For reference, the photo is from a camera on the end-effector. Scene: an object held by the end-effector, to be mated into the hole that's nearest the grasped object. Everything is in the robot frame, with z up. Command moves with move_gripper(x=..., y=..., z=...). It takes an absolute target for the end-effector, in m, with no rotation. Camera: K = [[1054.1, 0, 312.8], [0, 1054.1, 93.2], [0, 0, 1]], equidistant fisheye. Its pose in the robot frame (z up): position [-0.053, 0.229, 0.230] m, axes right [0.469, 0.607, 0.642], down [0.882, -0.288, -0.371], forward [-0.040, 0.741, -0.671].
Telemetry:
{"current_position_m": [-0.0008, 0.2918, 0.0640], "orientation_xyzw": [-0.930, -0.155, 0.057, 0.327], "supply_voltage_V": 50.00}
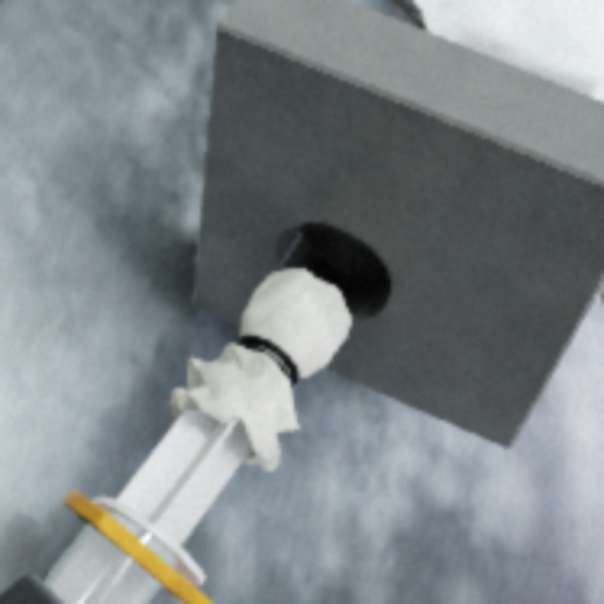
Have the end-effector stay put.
move_gripper(x=-0.0008, y=0.2918, z=0.0640)
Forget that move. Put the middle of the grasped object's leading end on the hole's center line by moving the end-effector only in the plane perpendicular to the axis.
move_gripper(x=-0.0018, y=0.2915, z=0.0666)
